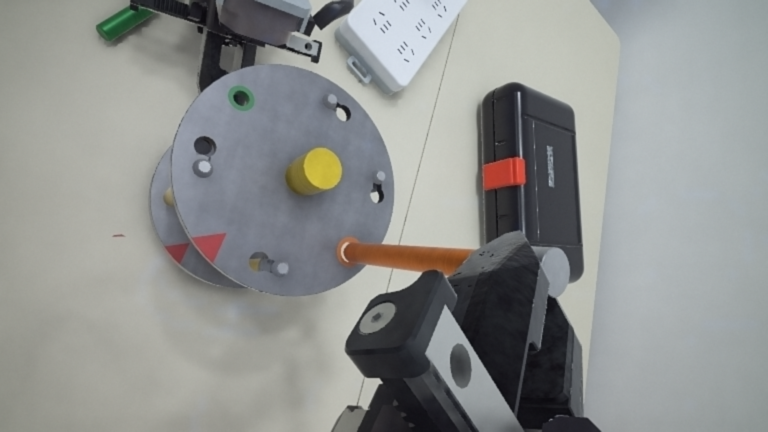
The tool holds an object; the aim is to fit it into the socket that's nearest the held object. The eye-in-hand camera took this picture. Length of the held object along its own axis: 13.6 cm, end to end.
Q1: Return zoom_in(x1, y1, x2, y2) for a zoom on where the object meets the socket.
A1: zoom_in(300, 200, 400, 300)
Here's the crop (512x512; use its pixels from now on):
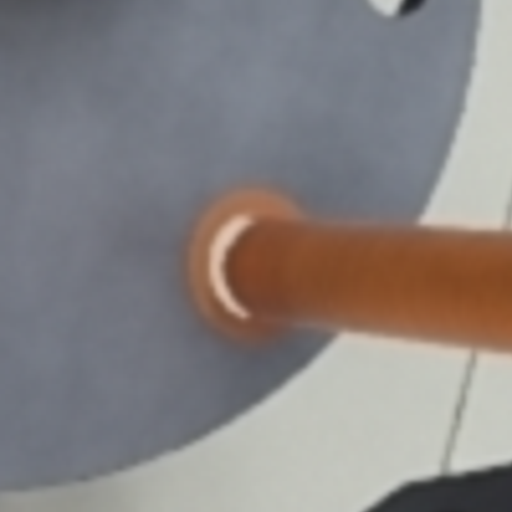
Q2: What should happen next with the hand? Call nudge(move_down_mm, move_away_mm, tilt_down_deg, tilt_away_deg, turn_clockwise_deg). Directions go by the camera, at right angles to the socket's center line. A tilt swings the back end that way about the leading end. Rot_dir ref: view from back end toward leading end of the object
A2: nudge(-0.2, 1.8, -5, 1, 0)
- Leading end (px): [253, 267]
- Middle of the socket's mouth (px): [256, 265]
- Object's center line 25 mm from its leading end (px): [367, 278]
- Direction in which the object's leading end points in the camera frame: [-0.56, 0.03, 0.83]
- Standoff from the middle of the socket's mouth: 2.5 mm
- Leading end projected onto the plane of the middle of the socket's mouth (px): [243, 268]
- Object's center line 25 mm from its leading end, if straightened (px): [371, 259]
